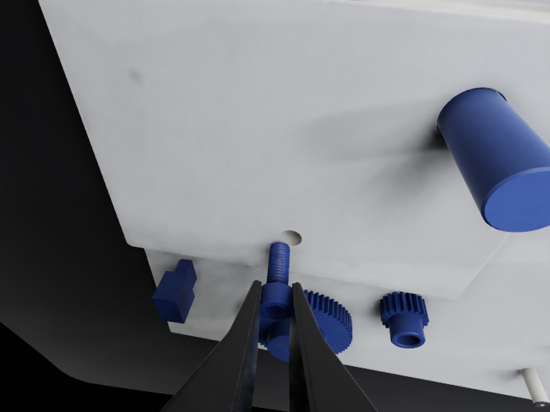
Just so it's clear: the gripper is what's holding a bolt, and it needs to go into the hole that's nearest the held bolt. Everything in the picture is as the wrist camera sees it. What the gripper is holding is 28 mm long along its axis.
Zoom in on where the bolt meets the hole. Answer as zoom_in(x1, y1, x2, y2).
zoom_in(240, 220, 340, 320)
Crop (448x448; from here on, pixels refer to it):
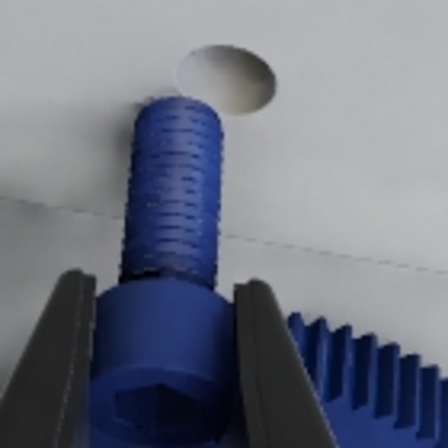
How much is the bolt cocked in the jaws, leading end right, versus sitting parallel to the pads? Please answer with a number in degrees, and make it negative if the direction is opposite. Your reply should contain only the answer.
2
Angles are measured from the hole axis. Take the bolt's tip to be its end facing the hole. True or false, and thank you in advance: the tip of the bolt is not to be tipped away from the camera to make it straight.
False
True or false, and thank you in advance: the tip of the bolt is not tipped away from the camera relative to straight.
True
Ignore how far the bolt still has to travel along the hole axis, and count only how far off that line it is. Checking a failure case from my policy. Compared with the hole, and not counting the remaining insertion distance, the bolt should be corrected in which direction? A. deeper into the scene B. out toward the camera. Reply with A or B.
B
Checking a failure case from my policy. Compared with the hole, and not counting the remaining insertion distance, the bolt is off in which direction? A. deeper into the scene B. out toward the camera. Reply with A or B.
A
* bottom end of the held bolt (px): (179, 125)
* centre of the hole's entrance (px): (225, 82)
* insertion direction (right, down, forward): [0.15, -0.65, 0.74]
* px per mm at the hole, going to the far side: 7.6
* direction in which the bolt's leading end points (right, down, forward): [0.07, -0.69, 0.72]
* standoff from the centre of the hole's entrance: 1.1 mm
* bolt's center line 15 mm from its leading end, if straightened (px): (154, 259)
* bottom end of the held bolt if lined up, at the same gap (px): (224, 91)
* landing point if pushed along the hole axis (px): (181, 116)
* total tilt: 6 degrees
